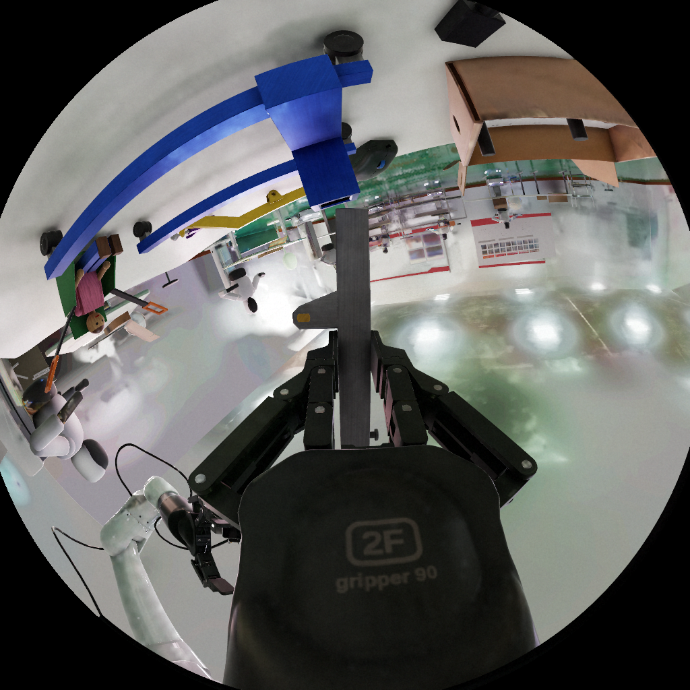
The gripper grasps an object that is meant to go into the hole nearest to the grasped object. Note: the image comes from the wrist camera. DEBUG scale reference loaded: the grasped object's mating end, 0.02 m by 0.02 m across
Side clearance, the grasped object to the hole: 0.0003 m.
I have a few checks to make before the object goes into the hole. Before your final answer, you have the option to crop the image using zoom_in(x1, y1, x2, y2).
zoom_in(260, 140, 450, 330)
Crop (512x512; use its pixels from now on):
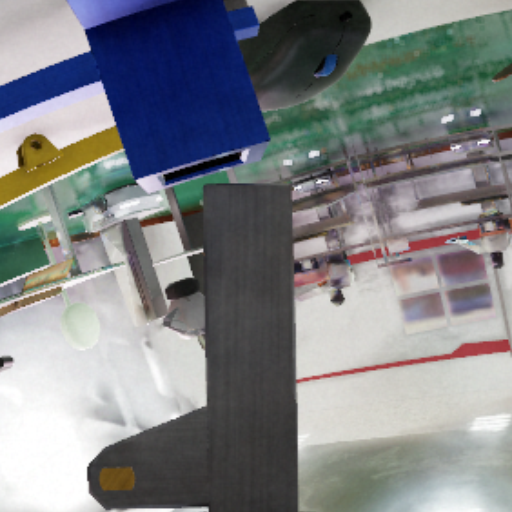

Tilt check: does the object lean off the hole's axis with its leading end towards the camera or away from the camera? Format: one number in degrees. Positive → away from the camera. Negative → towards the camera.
15

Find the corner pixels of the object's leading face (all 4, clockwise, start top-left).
[202, 182], [291, 182], [283, 209], [204, 209]

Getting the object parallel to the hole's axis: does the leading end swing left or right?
left

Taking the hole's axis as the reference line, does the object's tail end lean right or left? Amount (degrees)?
left, 15 degrees

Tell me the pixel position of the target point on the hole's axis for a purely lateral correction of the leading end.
[215, 206]

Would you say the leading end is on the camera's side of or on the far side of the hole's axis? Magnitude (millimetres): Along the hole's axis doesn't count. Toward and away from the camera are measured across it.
Can't tell exactly from this view: somewhere between 9.0 mm to the camera's side and 6.0 mm to the far side. A closer look or another angle would help.

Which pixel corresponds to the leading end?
[245, 196]

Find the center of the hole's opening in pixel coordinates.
[203, 168]

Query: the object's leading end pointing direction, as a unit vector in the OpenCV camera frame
[-0.02, -0.98, -0.18]

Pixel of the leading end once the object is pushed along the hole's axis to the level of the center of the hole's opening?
[232, 156]

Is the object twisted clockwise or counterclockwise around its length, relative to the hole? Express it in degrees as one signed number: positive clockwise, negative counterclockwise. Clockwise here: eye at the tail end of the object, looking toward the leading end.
2
